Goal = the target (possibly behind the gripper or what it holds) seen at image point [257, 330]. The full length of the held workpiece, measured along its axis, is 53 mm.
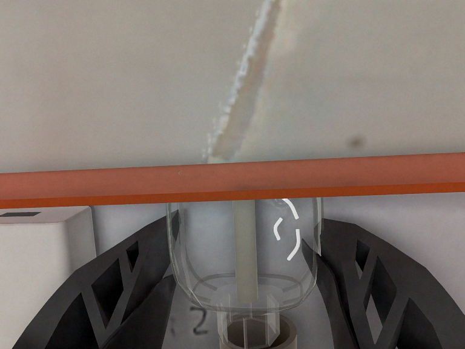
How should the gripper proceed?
Shift the held workpiece 2.9 mm to the right and 1.6 mm away from the viewer. Then push it straight in.
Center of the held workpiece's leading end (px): (248, 332)
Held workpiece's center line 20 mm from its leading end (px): (246, 273)
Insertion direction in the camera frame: [0.05, 0.98, 0.17]
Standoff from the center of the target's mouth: 0.2 mm
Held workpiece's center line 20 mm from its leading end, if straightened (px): (246, 274)
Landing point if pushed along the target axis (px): (248, 333)
